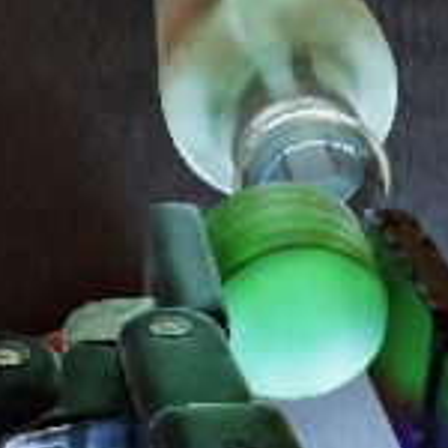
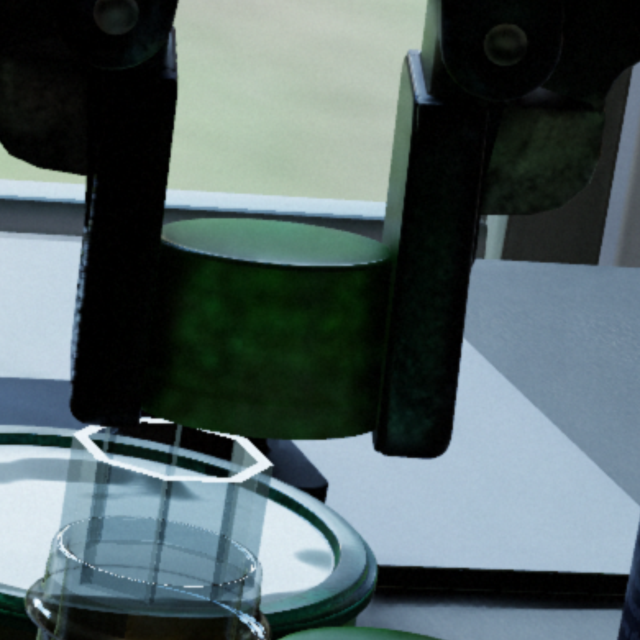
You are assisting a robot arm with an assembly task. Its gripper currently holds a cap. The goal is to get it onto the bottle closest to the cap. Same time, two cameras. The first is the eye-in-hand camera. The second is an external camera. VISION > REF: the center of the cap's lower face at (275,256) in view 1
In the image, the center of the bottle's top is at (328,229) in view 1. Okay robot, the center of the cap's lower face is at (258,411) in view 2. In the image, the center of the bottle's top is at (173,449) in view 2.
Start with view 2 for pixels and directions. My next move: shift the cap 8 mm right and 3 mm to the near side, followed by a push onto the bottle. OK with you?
Not yet. That move goes the wrong way. Swing the cap's tail end 3° right and 5° to the near side, pivoting on its leading end. Shift the cap 8 mm left and 3 mm to the near side. Then guide it straight on.
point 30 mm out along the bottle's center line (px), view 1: (365,330)
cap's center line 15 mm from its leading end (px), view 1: (292,314)
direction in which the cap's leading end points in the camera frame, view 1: [0.00, -0.45, 0.89]
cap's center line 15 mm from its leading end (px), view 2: (271,268)
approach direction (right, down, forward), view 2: [-0.13, 0.93, 0.33]
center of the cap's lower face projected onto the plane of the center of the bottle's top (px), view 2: (251,451)
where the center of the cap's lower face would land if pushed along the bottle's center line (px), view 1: (272,243)

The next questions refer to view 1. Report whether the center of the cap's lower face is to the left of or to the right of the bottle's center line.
left

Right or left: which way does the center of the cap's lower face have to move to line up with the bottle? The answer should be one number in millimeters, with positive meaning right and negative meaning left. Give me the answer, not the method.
+9
